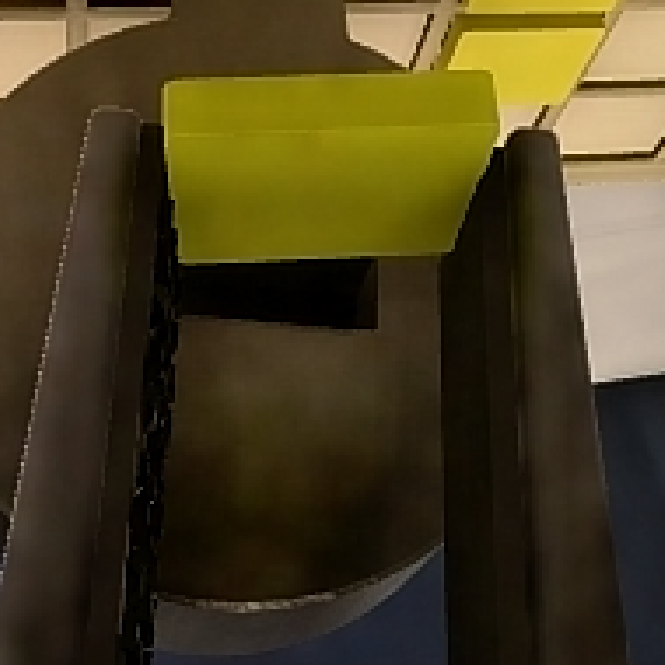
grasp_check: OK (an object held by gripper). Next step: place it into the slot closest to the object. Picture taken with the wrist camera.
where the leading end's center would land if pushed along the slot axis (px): (276, 344)
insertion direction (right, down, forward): [-0.14, 0.50, 0.86]
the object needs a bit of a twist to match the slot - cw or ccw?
cw
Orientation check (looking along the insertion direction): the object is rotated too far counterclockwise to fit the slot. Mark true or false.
True
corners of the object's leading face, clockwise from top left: (175, 214), (448, 203), (455, 254), (176, 266)
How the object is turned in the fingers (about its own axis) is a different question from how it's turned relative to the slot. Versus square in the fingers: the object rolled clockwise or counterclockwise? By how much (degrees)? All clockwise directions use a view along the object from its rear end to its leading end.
counterclockwise, 6°
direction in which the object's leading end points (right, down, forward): [-0.05, 0.47, 0.88]
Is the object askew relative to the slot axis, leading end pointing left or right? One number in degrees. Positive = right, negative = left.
5
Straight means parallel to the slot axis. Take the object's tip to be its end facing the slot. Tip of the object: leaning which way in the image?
Right
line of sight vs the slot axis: 24°
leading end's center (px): (315, 234)
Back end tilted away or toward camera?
toward
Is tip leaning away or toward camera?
away
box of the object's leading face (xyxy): [175, 203, 455, 266]
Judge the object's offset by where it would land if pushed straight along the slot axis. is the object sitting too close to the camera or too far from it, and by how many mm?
too close to the camera, 6.8 mm
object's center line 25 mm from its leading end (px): (333, 101)
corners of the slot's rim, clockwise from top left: (111, 220), (378, 245), (377, 331), (100, 306)
